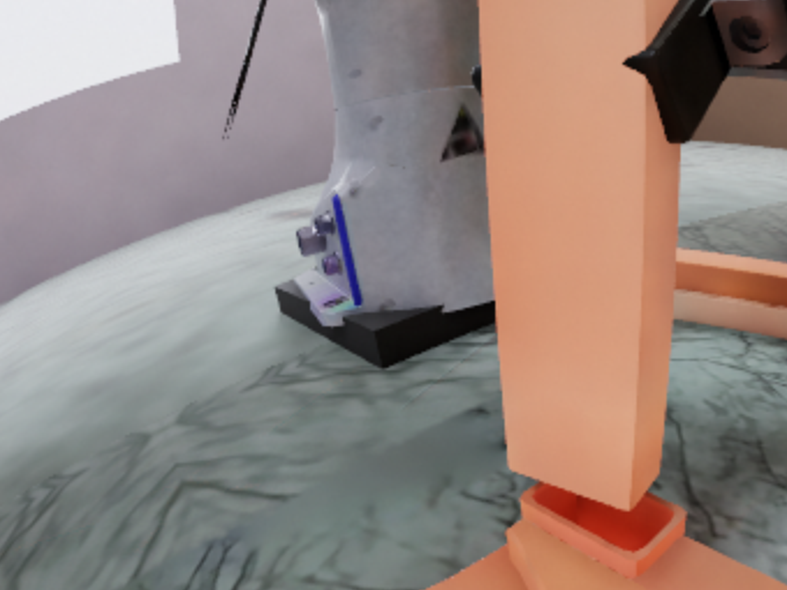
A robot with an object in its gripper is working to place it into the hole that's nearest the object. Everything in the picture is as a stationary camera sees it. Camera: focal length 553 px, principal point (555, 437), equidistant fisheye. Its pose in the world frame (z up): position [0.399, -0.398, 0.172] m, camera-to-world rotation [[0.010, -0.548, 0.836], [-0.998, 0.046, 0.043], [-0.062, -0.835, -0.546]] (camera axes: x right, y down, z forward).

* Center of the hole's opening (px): (601, 505)
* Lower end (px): (584, 469)
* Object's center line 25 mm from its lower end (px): (584, 383)
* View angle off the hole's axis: 50°
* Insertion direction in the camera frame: [0.06, 0.84, 0.55]
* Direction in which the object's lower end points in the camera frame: [0.02, 0.84, 0.54]
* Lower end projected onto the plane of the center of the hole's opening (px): (585, 496)

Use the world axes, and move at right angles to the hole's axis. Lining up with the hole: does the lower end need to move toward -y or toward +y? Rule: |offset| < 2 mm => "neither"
-y

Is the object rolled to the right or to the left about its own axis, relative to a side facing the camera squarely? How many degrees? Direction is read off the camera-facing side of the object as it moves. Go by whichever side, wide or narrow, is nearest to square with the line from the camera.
Left, 29°

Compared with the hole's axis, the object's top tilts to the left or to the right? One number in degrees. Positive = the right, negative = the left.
2

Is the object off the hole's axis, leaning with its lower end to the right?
No

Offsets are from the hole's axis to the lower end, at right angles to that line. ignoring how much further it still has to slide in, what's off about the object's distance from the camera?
it's too far

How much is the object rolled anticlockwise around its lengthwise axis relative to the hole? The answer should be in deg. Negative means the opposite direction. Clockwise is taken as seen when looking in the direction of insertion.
11

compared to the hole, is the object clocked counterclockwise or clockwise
counterclockwise

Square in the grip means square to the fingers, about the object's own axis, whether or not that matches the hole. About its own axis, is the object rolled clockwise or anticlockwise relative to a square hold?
Anticlockwise

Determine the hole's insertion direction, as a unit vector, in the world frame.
[0.00, 0.00, -1.00]

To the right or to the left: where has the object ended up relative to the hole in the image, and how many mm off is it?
To the left, 4.4 mm

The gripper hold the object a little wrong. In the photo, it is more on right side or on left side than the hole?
Left side

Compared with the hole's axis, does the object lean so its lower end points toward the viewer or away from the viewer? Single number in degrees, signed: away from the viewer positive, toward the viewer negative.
0

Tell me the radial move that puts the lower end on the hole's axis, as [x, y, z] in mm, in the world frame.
[-4.0, -4.3, 0.0]

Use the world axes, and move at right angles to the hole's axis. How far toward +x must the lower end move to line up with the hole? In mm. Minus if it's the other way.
-4.0
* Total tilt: 2°
